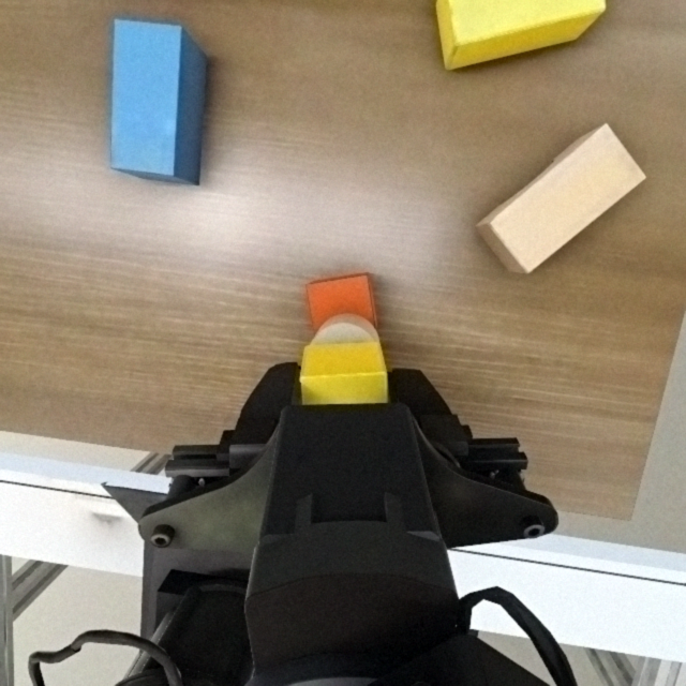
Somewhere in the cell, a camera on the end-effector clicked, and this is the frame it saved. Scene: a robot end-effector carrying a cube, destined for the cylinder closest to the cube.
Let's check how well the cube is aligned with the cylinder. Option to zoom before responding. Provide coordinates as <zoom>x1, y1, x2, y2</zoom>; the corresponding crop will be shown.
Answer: <zoom>220, 270, 410, 460</zoom>
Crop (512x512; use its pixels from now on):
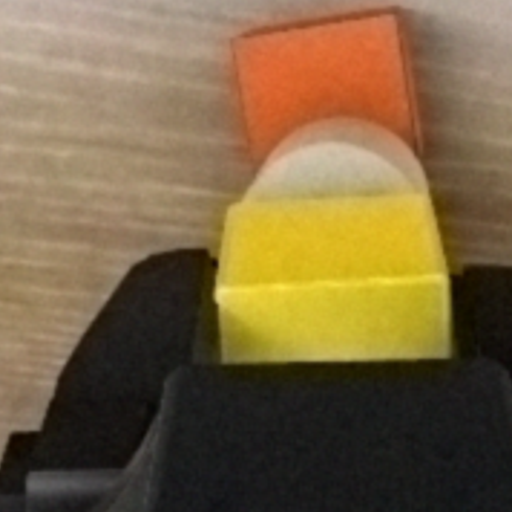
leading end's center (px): [333, 289]
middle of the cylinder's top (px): [331, 241]
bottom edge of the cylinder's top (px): [331, 337]
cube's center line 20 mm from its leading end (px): [335, 352]
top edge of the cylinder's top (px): [331, 142]
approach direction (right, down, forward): [0.07, -0.19, 0.98]
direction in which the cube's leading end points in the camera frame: [-0.01, -0.35, 0.94]
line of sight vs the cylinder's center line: 13°
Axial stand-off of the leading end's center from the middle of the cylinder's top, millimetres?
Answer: Unclear from nearly end-on: probably 0 to 10 mm. A look from the side would help.
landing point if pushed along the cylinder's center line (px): [335, 282]
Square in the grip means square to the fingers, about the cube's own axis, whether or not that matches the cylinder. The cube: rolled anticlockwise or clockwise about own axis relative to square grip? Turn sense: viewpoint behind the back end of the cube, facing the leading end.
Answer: anticlockwise
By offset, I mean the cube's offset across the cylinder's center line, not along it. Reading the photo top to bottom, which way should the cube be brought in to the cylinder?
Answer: Toward the top
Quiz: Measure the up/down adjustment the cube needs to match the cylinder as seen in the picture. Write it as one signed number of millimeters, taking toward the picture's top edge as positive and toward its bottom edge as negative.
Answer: +6.3 mm
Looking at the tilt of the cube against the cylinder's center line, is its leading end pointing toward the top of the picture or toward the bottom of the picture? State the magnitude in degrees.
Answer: up, 10°
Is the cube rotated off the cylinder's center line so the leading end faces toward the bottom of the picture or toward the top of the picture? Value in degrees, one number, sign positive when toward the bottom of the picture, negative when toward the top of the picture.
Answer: -10
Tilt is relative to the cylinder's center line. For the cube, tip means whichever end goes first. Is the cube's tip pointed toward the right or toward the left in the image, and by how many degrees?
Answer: Toward the left, 4°
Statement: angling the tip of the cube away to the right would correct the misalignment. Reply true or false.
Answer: true
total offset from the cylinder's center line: 6.3 mm
